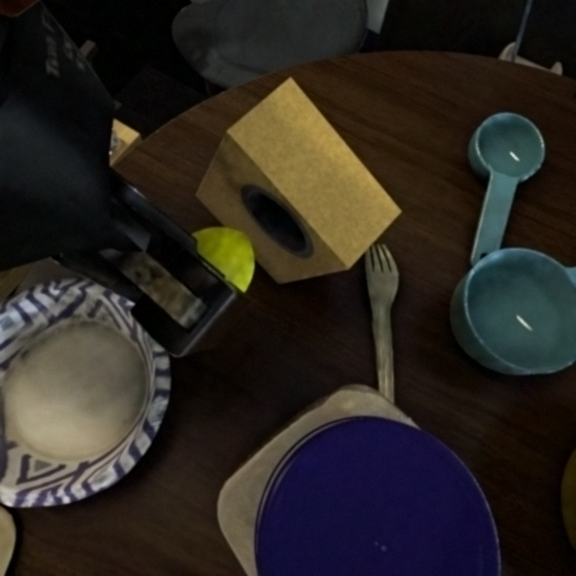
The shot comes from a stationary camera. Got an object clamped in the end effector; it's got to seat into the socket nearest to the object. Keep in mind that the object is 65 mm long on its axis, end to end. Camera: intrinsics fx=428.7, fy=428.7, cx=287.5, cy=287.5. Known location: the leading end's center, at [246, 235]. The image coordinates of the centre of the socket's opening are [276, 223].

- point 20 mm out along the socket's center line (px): [253, 244]
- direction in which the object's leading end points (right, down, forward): [0.66, -0.71, 0.26]
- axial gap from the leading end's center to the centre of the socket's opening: 20.8 mm
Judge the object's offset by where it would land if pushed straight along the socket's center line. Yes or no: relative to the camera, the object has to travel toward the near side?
No
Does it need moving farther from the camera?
Yes.
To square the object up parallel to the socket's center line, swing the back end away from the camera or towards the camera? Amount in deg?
towards, 0.7 degrees
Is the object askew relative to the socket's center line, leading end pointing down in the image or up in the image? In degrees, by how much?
up, 1.0 degrees
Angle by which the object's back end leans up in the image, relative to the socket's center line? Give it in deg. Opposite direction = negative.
-1.0
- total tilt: 1.2 degrees
